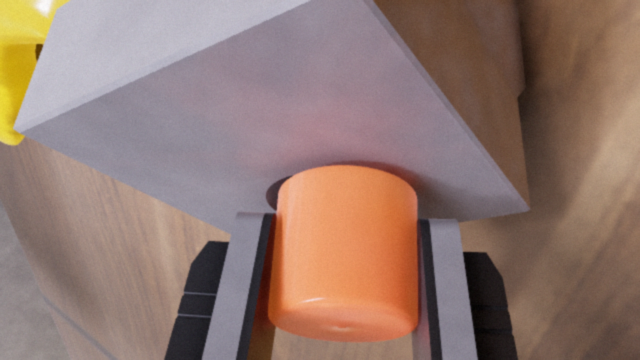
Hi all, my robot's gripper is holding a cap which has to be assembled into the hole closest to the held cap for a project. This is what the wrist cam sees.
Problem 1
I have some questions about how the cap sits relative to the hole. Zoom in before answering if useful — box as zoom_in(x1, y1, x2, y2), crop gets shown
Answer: zoom_in(250, 80, 530, 360)
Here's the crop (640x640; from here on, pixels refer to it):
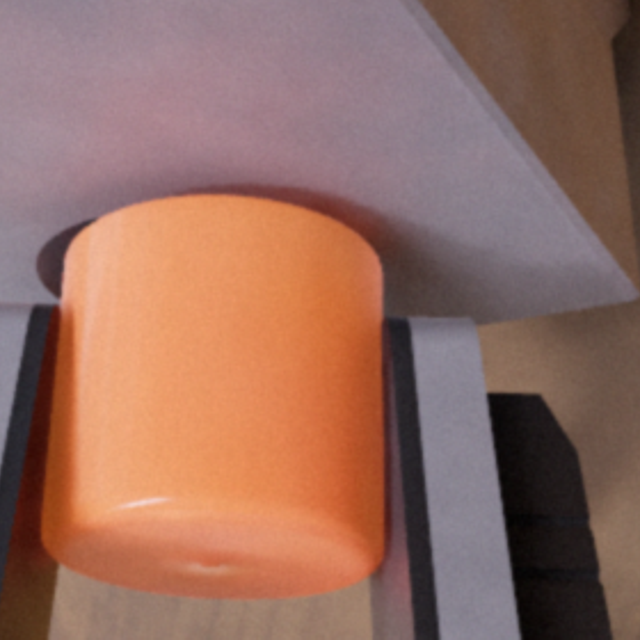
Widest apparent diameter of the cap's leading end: 317 px
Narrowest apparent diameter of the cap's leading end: 145 px
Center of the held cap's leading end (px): (222, 274)
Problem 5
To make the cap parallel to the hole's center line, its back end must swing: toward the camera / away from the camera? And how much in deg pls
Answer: Away, 3°
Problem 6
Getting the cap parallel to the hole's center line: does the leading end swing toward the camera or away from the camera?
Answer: Toward
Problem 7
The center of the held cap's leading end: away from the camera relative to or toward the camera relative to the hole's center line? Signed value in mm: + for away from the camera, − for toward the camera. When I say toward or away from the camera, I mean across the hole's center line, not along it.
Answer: -8
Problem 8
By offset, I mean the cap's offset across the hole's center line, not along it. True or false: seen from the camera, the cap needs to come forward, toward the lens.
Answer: False
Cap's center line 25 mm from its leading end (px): (210, 565)
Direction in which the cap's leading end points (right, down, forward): [0.06, -0.87, 0.49]
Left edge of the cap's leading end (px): (65, 266)
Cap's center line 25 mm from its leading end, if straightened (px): (209, 569)
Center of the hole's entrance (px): (187, 279)
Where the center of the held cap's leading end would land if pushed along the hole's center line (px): (223, 244)
